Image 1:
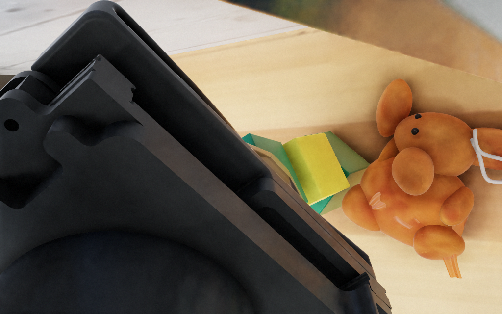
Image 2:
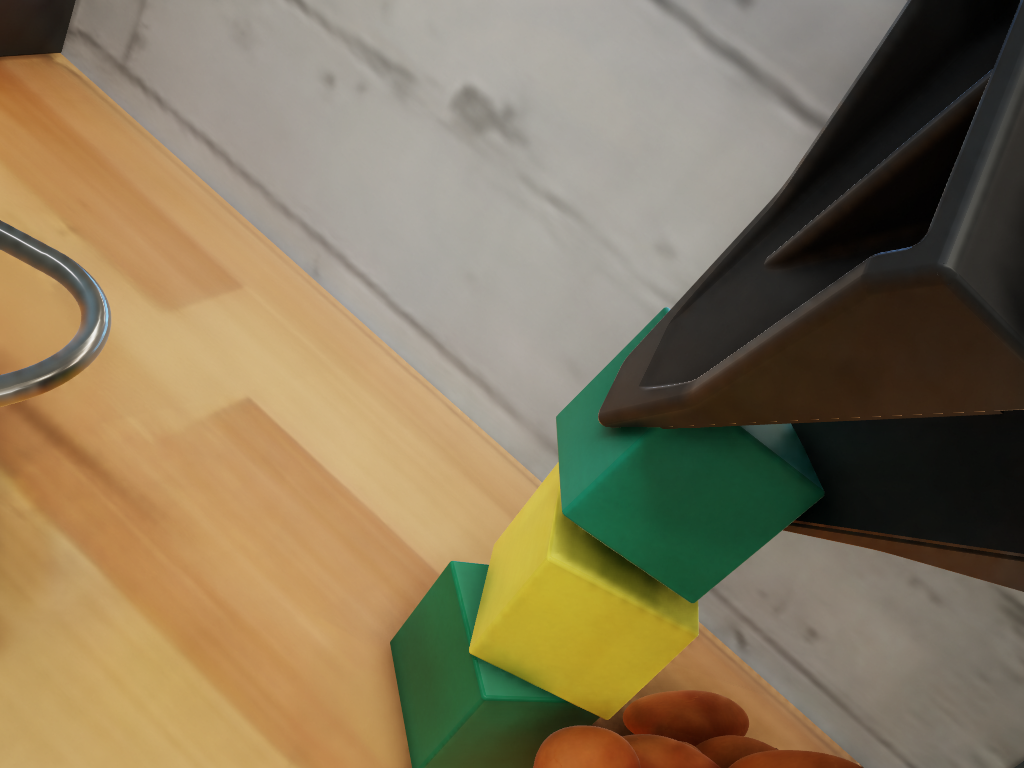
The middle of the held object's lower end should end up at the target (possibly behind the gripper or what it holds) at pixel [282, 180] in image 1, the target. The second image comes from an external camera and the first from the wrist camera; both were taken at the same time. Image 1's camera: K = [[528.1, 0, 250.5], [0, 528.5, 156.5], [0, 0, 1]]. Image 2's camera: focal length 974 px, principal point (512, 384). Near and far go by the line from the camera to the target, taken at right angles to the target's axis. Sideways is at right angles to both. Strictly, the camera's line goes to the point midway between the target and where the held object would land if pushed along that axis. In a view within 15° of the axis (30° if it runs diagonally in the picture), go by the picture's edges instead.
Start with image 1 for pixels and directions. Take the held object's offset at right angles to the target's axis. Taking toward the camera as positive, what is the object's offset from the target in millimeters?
-5.1 mm

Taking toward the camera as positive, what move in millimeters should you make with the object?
5.1 mm

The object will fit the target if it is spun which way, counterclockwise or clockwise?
clockwise

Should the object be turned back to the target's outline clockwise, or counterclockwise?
clockwise

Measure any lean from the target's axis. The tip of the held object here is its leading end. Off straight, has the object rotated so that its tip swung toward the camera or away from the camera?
Away from the camera

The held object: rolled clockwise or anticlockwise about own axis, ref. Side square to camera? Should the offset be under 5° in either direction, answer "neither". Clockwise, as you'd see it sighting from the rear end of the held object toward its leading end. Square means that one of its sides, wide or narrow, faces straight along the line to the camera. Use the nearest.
anticlockwise
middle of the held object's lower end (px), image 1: (268, 186)
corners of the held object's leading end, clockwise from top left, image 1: (230, 172), (281, 141), (309, 202), (255, 231)
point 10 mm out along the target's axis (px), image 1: (270, 184)
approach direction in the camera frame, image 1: [0.56, -0.12, 0.82]
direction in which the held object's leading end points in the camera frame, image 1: [0.48, 0.10, 0.87]
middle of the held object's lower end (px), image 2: (620, 506)
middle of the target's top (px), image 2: (629, 538)
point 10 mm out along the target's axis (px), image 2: (661, 502)
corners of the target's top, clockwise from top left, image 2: (565, 449), (699, 521), (701, 636), (547, 557)
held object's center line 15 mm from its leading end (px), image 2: (681, 450)
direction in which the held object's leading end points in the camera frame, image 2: [-0.64, 0.67, 0.38]
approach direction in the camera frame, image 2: [-0.47, 0.69, 0.55]
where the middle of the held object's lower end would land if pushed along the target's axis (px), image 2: (604, 524)
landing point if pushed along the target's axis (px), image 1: (273, 185)

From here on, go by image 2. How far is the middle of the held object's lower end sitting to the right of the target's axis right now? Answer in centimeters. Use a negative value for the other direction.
-0.48

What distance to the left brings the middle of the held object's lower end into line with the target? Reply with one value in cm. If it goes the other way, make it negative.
-0.48
